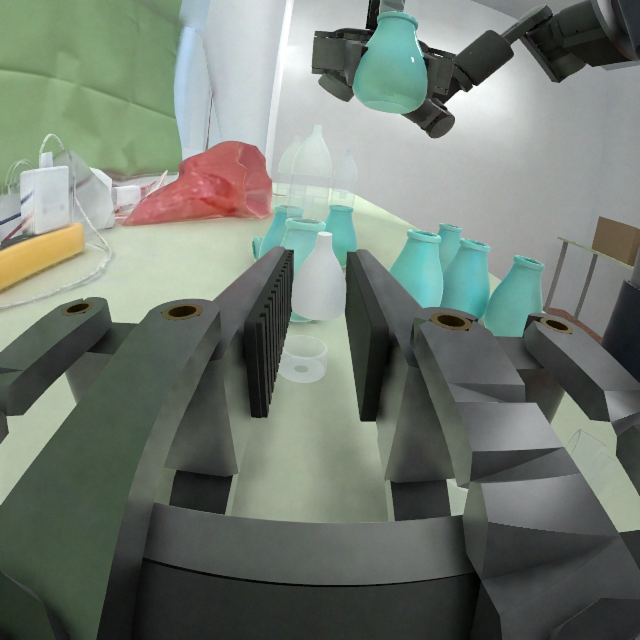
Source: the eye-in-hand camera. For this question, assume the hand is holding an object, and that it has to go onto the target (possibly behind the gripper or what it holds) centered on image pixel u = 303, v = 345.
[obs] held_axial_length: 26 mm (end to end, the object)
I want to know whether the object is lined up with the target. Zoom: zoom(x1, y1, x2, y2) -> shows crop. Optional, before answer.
zoom(190, 160, 470, 440)
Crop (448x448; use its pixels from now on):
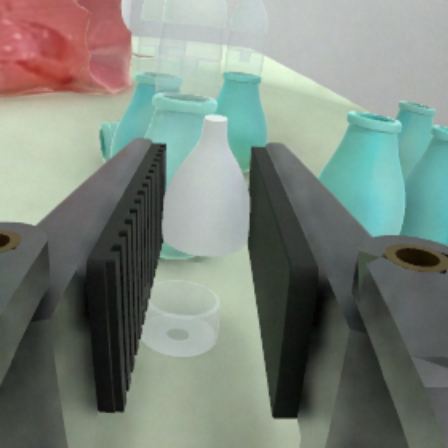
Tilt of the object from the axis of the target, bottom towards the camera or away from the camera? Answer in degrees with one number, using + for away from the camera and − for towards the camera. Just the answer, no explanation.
7
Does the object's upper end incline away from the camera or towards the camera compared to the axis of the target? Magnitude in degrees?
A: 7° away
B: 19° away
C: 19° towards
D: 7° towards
D
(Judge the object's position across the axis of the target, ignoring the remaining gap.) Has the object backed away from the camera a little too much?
No
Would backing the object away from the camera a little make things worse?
No
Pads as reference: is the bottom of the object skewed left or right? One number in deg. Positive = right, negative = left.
-3
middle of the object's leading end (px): (204, 232)
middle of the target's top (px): (181, 297)
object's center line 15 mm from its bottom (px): (211, 169)
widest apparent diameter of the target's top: 78 px
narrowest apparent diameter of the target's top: 38 px
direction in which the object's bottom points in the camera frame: [-0.09, 0.84, 0.53]
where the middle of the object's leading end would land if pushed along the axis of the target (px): (194, 314)
